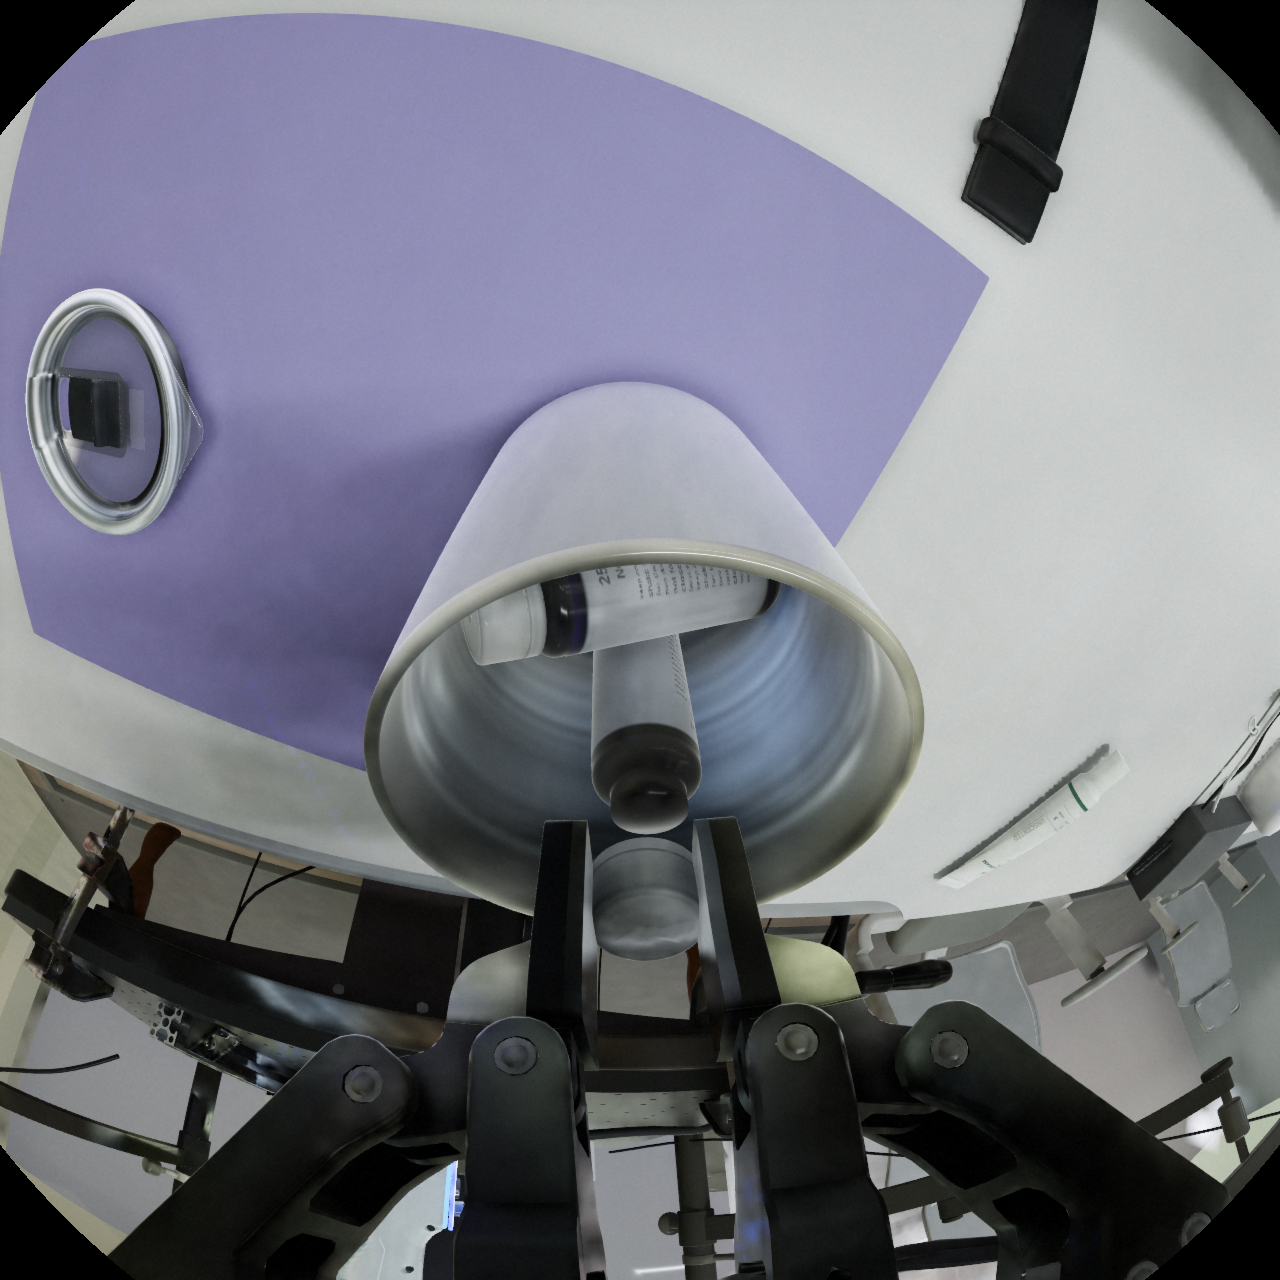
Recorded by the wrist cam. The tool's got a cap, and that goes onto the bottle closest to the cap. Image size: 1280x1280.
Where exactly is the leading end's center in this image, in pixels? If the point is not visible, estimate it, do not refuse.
(644, 876)

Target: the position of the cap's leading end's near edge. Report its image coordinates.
(641, 836)

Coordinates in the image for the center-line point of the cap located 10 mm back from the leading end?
(647, 914)

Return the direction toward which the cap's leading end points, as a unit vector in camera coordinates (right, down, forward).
[-0.04, -0.35, 0.93]

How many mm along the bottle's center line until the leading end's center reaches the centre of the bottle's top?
13.7 mm

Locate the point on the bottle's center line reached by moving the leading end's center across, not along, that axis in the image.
(654, 869)

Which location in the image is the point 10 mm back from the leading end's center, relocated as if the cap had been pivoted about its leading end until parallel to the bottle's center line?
(647, 922)

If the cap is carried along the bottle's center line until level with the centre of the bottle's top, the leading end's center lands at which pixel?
(640, 820)

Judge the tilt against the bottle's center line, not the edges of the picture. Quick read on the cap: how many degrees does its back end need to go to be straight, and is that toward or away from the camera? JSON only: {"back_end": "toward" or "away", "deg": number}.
{"back_end": "away", "deg": 15}

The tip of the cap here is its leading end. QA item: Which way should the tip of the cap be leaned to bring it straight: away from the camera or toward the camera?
The tip should be leaned 15° toward the camera.

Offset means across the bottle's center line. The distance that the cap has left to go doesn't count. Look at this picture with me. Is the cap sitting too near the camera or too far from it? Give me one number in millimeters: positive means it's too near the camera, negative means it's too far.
-2.8 mm
